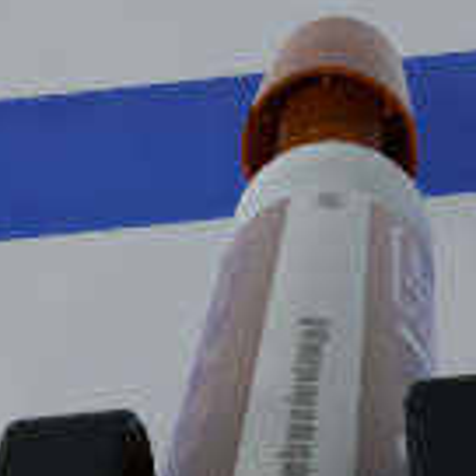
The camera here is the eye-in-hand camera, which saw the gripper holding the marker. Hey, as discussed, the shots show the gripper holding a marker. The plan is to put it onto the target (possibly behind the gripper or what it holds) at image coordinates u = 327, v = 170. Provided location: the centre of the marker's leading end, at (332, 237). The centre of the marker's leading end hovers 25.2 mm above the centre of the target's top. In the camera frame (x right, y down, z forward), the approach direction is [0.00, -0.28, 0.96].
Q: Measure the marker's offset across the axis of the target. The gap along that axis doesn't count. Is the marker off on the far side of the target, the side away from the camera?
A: No

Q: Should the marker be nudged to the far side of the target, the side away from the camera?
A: Yes

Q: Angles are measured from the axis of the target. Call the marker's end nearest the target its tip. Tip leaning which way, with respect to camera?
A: Away from the camera.

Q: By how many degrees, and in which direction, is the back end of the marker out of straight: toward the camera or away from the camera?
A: 8°, toward the camera
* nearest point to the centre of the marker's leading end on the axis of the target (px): (313, 275)
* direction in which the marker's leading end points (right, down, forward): [-0.02, -0.14, 0.99]
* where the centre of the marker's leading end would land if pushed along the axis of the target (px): (343, 137)
